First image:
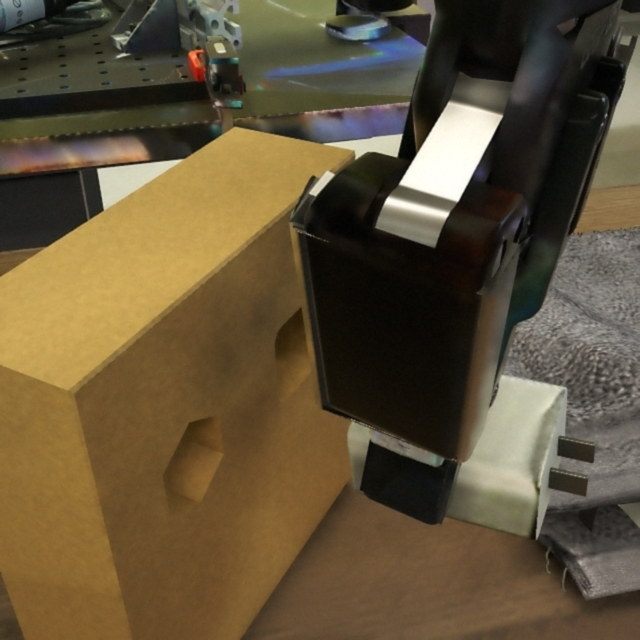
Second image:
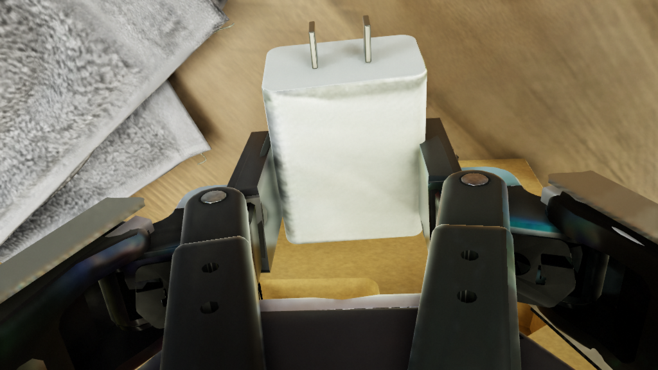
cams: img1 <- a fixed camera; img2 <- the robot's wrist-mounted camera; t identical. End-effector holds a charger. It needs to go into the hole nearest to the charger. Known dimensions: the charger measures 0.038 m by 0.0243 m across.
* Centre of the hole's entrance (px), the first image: [311, 334]
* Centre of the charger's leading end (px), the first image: [372, 421]
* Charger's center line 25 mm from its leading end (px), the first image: [461, 441]
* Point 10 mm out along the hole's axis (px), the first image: [343, 344]
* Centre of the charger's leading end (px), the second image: [352, 214]
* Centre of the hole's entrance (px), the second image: [315, 309]
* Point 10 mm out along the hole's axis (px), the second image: [314, 284]
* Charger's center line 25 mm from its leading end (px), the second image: [346, 142]
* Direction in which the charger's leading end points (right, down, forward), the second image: [0.09, 0.78, 0.62]
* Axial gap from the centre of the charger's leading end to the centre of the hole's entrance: 25 mm
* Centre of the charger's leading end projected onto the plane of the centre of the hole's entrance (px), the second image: [353, 276]
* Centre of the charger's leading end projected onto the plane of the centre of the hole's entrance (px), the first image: [292, 394]
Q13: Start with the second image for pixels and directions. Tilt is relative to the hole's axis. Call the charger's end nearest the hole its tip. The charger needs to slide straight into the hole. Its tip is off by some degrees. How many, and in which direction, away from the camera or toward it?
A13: 5 degrees, away from the camera.
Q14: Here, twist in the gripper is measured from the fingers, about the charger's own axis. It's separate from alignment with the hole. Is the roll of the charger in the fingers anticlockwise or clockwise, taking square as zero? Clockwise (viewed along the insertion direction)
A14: Anticlockwise
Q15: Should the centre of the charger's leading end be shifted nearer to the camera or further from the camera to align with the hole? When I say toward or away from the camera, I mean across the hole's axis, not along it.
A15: Nearer
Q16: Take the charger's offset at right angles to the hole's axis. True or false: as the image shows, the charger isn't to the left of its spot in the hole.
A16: True
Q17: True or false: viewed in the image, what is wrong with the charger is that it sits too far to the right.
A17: True
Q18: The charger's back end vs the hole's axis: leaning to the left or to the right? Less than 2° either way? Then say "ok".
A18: Left
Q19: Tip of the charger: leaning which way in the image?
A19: Right
